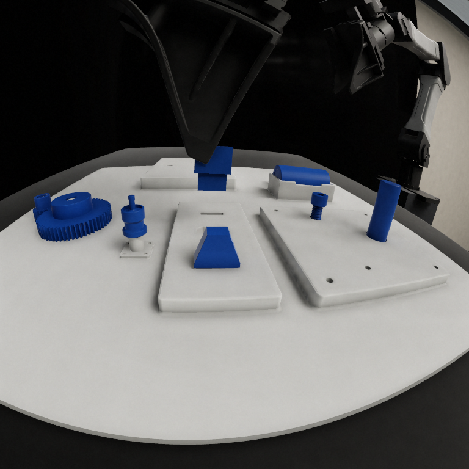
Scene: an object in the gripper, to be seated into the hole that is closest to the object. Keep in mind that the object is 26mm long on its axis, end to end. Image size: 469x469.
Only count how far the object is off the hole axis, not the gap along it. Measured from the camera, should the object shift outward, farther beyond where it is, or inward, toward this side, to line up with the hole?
Inward

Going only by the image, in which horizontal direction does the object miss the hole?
Leftward

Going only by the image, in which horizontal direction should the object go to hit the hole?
Rightward

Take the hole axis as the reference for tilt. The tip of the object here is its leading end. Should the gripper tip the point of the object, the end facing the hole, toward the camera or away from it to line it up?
Away from it

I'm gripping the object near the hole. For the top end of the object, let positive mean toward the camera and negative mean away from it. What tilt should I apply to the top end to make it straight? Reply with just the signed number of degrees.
4
